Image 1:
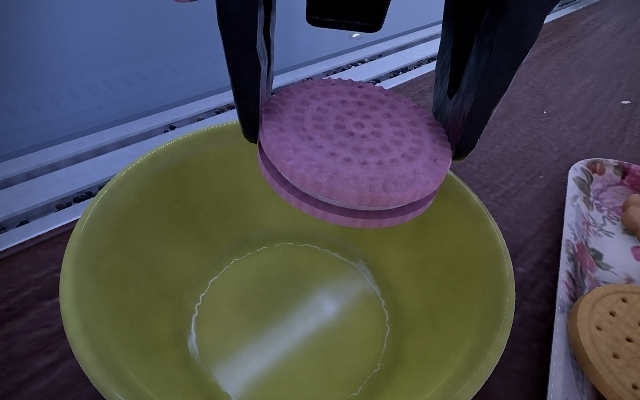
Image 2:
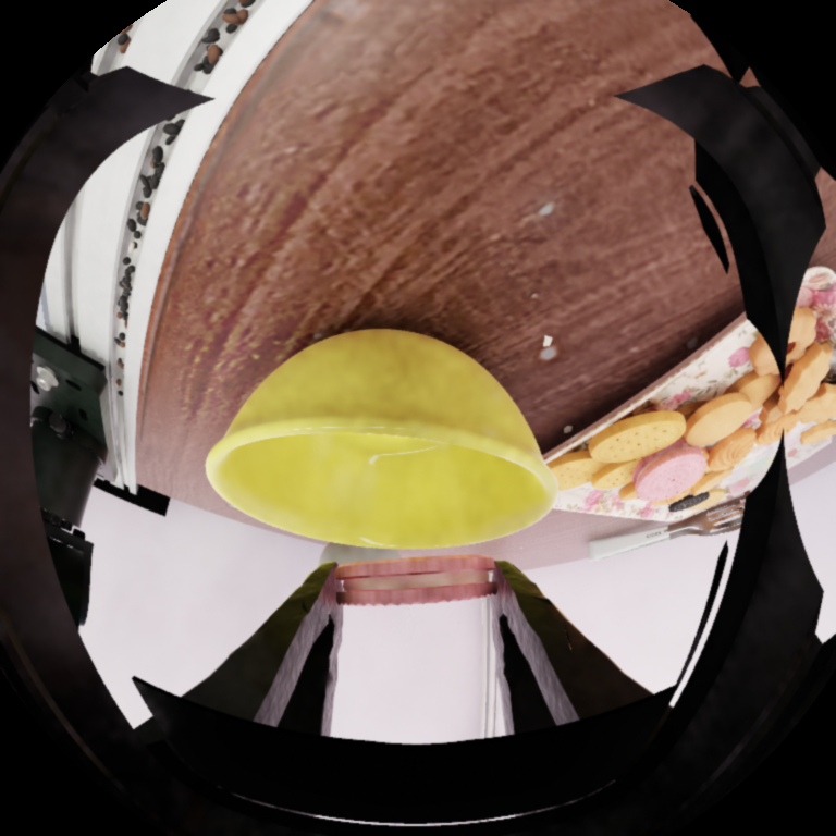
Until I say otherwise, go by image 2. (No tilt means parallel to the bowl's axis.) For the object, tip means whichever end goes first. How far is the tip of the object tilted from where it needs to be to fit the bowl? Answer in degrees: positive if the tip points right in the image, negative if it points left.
-5°
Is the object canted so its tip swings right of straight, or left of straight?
Left
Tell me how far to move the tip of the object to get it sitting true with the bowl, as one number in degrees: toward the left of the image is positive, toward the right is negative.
-5°
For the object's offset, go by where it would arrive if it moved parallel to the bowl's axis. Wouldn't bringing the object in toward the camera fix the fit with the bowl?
No
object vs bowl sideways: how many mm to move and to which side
11.9 mm, left
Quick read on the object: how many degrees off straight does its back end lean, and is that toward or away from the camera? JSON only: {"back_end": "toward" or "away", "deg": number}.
{"back_end": "away", "deg": 3}
